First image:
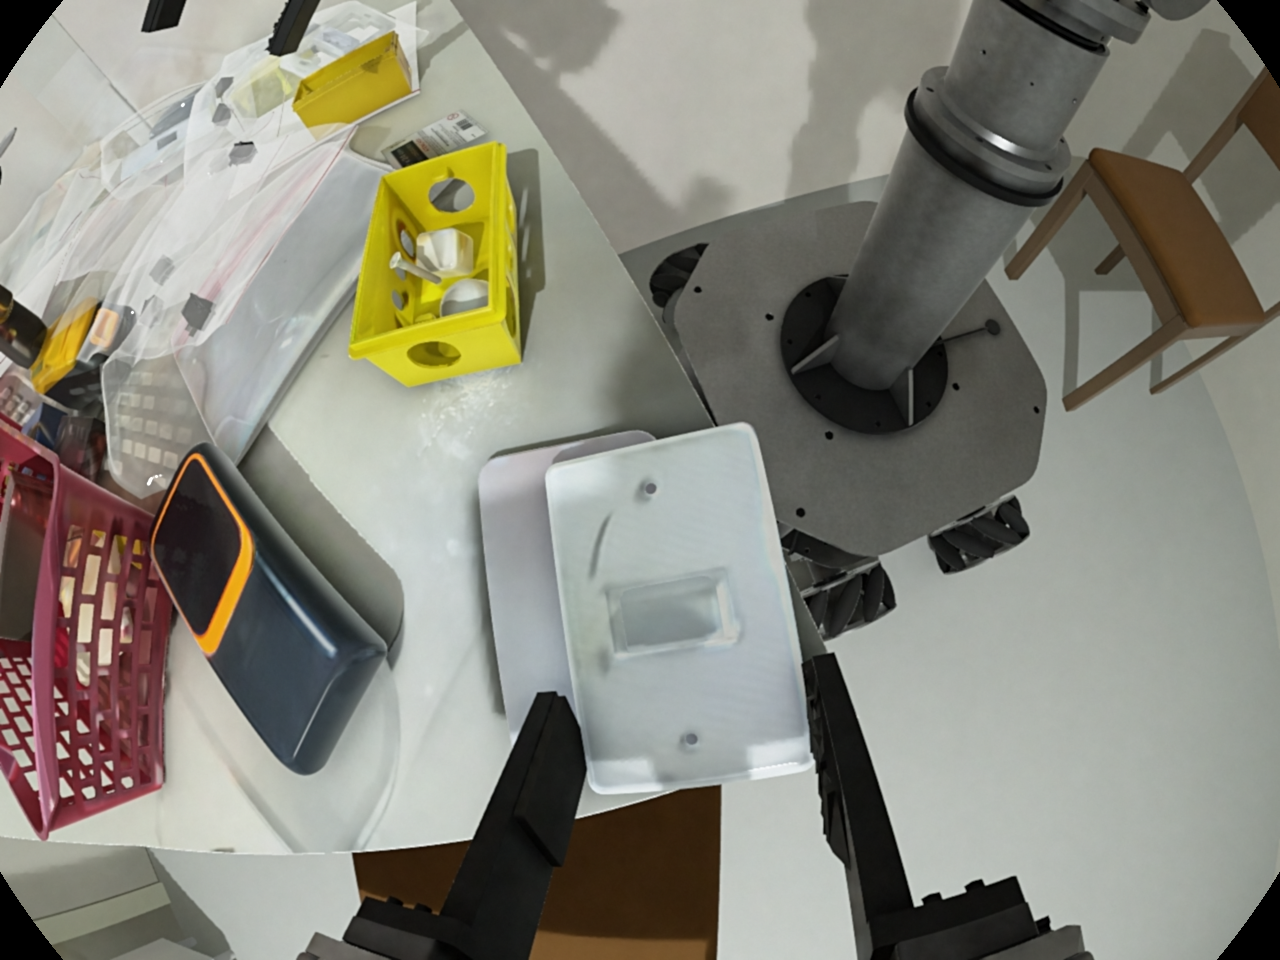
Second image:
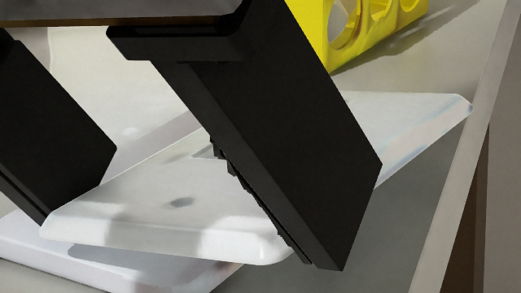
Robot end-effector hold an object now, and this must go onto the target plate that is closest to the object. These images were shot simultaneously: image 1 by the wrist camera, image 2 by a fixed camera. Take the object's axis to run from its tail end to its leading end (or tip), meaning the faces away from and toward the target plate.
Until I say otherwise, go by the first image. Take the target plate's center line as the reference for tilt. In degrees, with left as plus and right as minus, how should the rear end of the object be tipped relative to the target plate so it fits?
-8°

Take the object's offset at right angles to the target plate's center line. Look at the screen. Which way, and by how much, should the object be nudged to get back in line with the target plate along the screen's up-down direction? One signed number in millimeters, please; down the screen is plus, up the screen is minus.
-3.1 mm

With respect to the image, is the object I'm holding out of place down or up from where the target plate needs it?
down

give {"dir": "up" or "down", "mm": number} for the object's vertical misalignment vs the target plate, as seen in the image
{"dir": "down", "mm": 3.1}

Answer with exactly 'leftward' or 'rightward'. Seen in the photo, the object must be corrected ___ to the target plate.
leftward

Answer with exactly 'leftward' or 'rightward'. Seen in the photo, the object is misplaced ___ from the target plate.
rightward

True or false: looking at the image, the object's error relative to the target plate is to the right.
True
